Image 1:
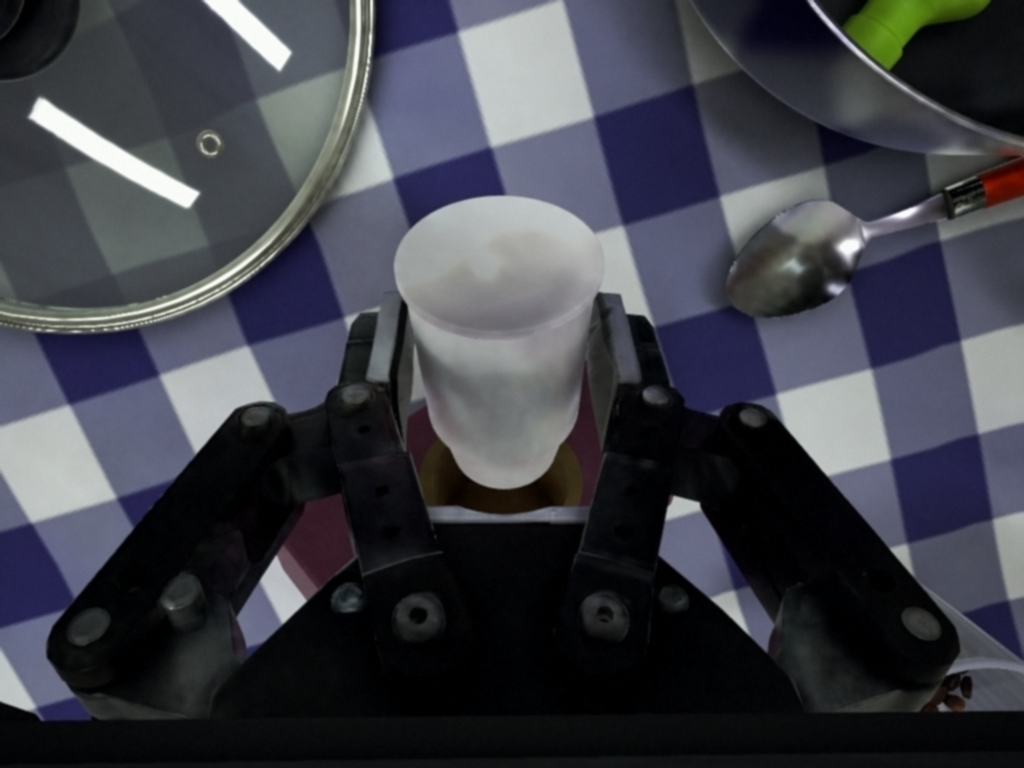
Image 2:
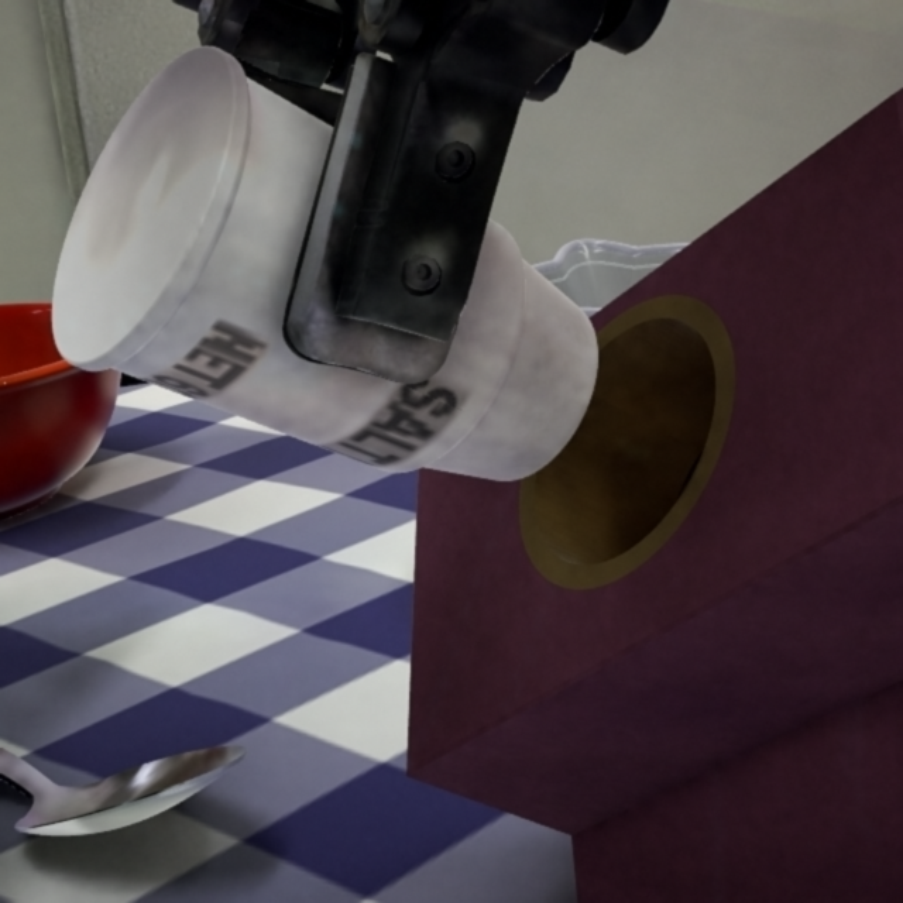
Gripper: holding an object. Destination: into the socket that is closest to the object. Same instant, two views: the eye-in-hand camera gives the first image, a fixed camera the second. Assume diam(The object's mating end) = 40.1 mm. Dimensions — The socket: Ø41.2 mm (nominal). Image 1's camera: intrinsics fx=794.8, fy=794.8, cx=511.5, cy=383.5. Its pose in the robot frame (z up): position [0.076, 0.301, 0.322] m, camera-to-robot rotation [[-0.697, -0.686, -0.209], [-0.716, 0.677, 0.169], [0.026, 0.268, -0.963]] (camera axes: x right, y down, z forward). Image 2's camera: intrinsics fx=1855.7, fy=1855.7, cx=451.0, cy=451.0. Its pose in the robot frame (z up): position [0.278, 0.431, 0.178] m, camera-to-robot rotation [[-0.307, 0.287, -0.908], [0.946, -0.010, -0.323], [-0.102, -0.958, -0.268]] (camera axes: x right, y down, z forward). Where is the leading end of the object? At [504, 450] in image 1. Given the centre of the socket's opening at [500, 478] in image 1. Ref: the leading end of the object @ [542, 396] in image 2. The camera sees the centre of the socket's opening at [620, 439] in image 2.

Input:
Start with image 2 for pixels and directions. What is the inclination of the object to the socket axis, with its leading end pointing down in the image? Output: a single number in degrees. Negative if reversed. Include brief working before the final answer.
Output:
Leading end at [542, 396]
50 mm back along its center line: [266, 265]
If it were straight, that would be at [266, 255]
The difference has a component of 8.5 px down in the image
At about 7.28 px/mm, that's 8.5 / 7.28 = 1.2 mm
Its back end leans asin(1.2 / 50) = 1° that way, so its leading end points up in the image
Answer: -1
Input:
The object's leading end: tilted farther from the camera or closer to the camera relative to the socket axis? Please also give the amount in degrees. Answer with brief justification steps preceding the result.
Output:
Leading end at [542, 396]
50 mm back along its center line: [266, 265]
If it were straight, that would be at [266, 255]
The difference has a component of 4.8 px closer to the camera
At about 2.75 px/mm, that's 4.8 / 2.75 = 1.7 mm
Its back end leans asin(1.7 / 50) = 2° that way, so its leading end points farther from the camera
Answer: Farther, 2°
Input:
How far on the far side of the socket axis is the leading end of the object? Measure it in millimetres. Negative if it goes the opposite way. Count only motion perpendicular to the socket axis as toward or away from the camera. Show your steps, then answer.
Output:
Image 2: leading end at [542, 396], socket at [620, 439]
Image 1: leading end at [504, 450], socket at [500, 478]
Let g be the gap along the axis, d the offset away from image 2's camera, and s the offset downward in image 2
s ≈ -0.5 mm
In image 2 it looks 13.6 mm out along the axis: 0.83 g + 0.56 d = 13.6
In image 1 it looks 1.0 mm across the axis (right is positive): 1.0 d + 0.05 s = 1.0
Solving: g = 15.7 mm, d = 1.0 mm
Answer: 1.0
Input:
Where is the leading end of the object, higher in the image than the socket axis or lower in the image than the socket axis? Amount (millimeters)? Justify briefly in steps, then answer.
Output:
Leading end at [542, 396], socket at [620, 439]
Gap along the axis ≈ 15.7 mm
Pushed straight in, it lands at [619, 435]
Its miss has a component of 3.0 px up in the image
Scale that way ≈ 6.45 px/mm
Offset = 3.0 / 6.45 = 0.5 mm
Answer: Higher, 0.5 mm
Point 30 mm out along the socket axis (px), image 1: [502, 418]
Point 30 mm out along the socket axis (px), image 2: [469, 362]
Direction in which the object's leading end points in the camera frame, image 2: [0.78, 0.34, 0.52]
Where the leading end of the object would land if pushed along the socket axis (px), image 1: [503, 480]
